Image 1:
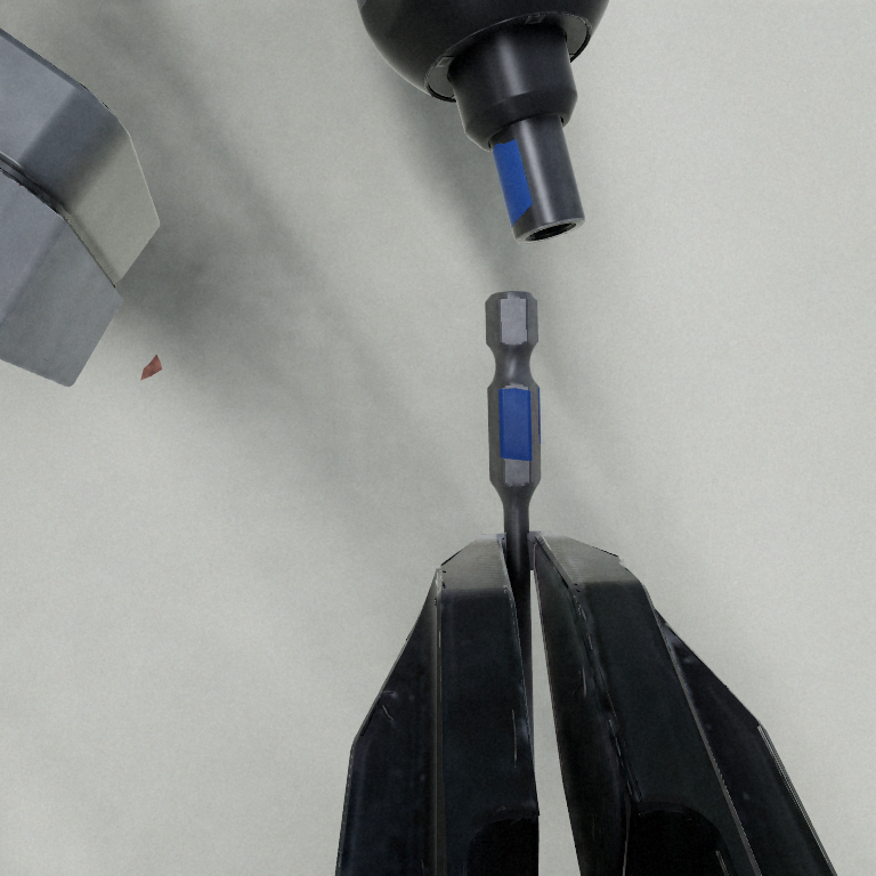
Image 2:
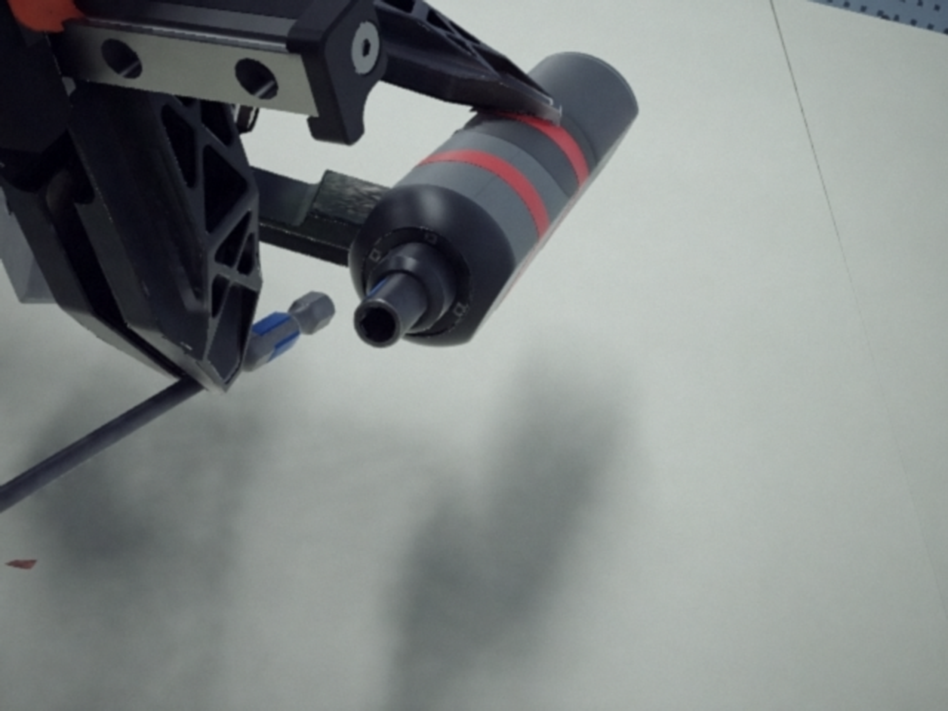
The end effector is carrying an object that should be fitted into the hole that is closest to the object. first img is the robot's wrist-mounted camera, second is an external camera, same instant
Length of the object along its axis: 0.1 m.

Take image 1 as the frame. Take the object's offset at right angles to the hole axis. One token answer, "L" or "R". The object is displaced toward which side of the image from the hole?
L

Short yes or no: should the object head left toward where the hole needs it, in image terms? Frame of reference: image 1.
No

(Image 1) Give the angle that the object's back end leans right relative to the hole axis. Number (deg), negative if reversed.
-13

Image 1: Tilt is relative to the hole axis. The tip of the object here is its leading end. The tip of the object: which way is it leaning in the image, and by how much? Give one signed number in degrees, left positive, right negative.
-13°

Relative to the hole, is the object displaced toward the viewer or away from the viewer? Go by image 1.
Toward the viewer
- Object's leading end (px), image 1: [510, 293]
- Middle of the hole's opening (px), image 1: [550, 232]
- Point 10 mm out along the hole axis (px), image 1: [567, 300]
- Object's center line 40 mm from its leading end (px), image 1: [517, 583]
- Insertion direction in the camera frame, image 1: [-0.25, -0.97, -0.04]
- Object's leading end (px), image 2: [322, 305]
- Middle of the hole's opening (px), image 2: [377, 324]
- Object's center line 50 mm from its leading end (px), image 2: [153, 408]
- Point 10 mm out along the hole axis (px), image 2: [359, 343]
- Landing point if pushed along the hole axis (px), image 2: [336, 292]
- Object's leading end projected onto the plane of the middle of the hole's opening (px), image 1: [497, 238]
